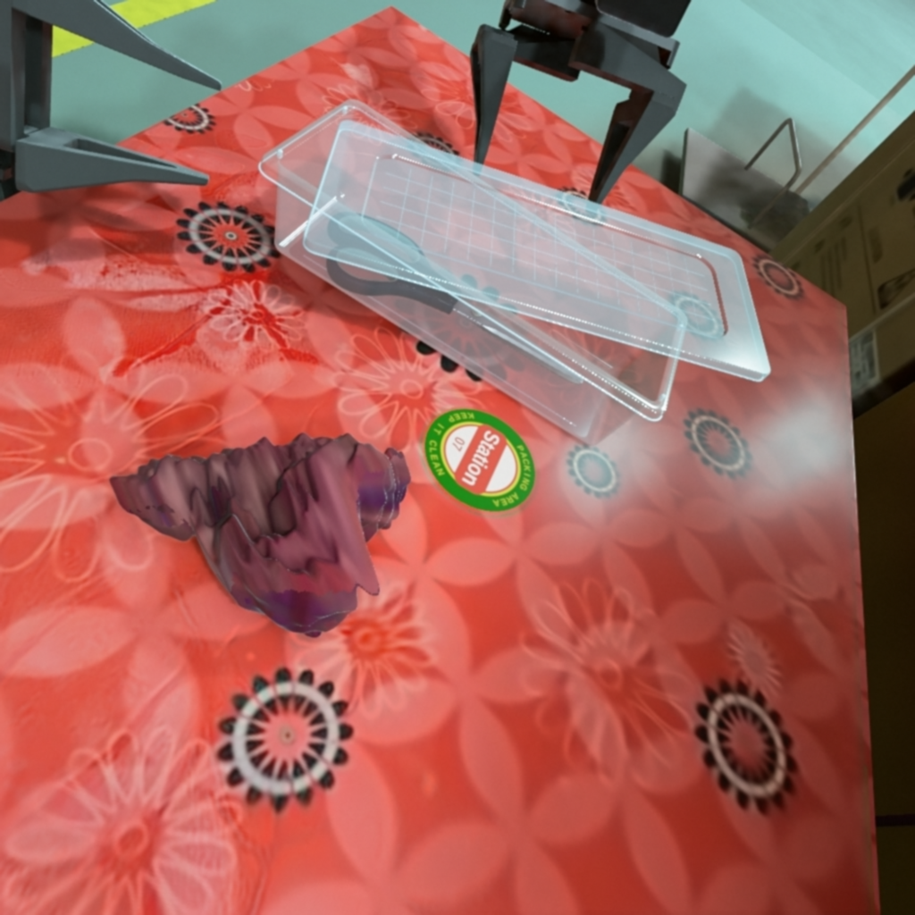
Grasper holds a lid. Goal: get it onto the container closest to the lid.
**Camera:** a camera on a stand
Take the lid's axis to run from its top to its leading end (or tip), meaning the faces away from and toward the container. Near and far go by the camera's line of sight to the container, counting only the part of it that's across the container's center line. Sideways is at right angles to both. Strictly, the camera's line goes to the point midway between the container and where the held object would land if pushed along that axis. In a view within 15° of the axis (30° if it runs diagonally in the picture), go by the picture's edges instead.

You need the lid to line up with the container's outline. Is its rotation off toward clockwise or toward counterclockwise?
It's off toward counterclockwise.

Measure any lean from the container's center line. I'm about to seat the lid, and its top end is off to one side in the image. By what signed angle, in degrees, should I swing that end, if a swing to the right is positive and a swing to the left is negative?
4°

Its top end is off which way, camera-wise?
Toward the camera.

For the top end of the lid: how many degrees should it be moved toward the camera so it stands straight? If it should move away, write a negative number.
-4°

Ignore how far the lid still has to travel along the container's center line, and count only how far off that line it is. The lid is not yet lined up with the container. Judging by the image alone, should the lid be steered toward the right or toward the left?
Toward the left
